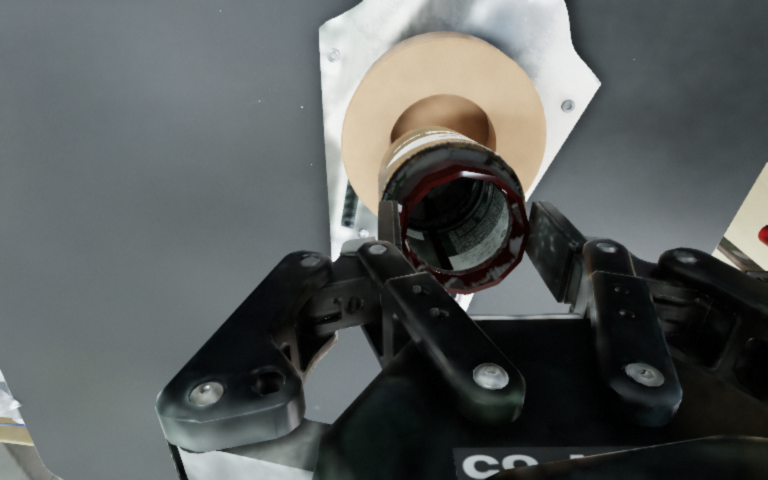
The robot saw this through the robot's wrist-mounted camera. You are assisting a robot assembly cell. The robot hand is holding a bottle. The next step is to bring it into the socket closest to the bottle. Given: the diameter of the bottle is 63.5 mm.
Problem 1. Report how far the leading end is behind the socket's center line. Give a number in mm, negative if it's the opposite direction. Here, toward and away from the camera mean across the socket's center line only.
11.8
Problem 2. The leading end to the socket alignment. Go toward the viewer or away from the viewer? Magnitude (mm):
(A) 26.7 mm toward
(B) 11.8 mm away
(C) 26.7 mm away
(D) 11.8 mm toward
D
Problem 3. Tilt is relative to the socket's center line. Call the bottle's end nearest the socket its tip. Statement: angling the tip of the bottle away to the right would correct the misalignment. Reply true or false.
true
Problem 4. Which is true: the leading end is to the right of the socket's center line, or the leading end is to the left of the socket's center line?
Left
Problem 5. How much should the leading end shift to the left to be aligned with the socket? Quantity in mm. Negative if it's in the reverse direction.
-9.9
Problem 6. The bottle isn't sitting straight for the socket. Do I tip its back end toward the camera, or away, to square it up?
Away
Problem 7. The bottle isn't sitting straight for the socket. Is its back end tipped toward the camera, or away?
Toward
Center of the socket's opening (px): [441, 149]
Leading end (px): [429, 178]
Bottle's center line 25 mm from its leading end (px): [434, 186]
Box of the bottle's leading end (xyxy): [380, 128, 478, 225]
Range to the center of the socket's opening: 28.5 cm
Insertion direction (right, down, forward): [0.06, -0.50, 0.86]
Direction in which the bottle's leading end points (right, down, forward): [-0.02, -0.32, 0.95]
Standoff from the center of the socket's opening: 16.0 mm
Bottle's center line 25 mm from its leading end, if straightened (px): [431, 195]
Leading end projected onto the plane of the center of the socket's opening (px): [428, 169]
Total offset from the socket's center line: 15.4 mm
